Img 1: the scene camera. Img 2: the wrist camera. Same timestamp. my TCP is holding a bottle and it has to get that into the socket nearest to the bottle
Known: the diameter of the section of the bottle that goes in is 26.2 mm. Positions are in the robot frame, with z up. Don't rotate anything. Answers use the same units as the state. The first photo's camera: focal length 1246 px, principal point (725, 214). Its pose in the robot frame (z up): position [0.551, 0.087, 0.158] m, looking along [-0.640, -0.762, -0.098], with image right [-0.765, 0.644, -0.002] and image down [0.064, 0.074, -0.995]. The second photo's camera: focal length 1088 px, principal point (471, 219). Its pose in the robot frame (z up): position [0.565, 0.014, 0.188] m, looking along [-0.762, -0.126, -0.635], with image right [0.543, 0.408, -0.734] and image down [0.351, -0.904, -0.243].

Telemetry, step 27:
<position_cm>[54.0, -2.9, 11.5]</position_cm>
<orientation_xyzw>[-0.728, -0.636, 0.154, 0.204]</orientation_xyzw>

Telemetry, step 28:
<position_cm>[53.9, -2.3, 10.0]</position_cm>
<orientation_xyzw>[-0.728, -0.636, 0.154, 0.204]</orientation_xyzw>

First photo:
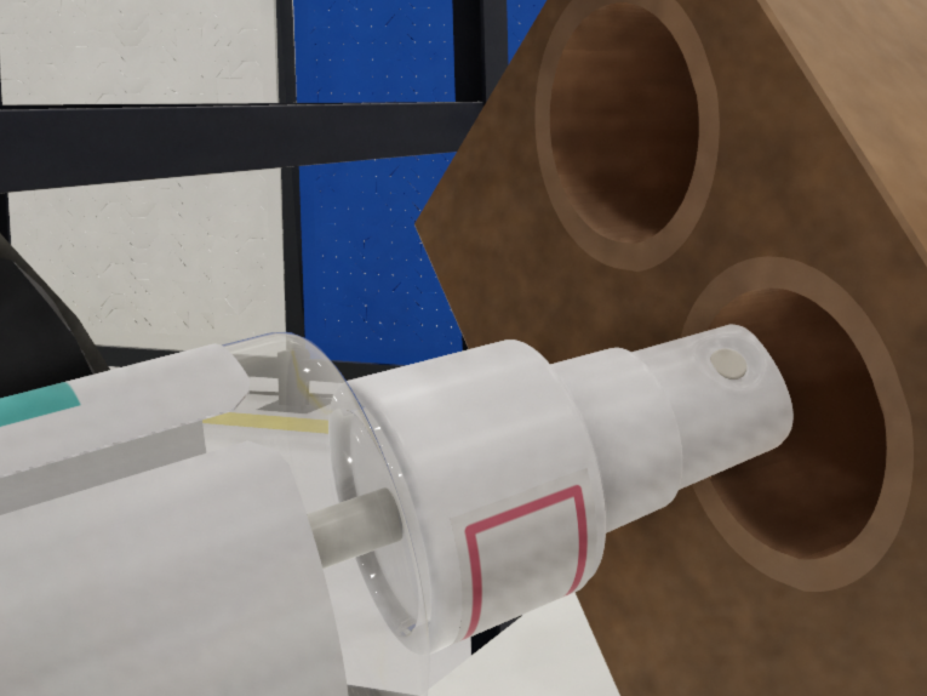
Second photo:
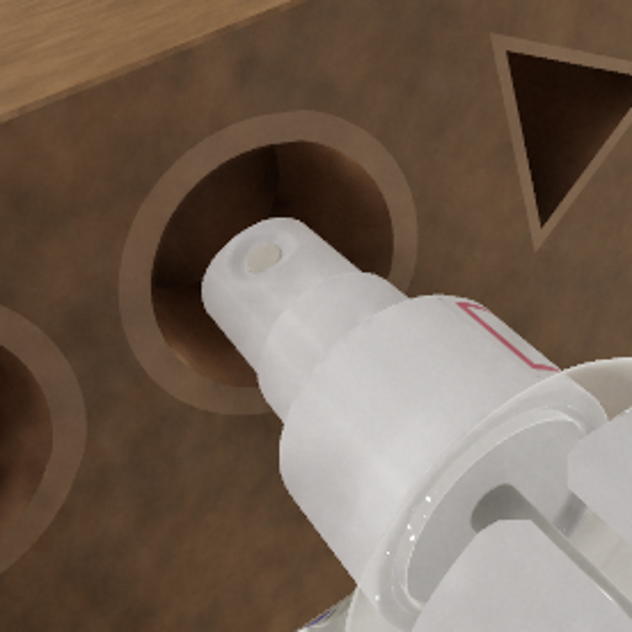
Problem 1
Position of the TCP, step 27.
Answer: [54.0, -2.9, 11.5]

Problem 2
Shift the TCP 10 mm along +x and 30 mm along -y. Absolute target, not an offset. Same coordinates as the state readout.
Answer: [54.9, -5.3, 10.0]

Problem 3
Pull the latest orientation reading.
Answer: [-0.728, -0.636, 0.154, 0.204]

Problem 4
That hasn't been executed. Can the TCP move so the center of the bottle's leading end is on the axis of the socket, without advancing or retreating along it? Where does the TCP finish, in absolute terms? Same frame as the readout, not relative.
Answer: [53.9, -2.3, 9.5]
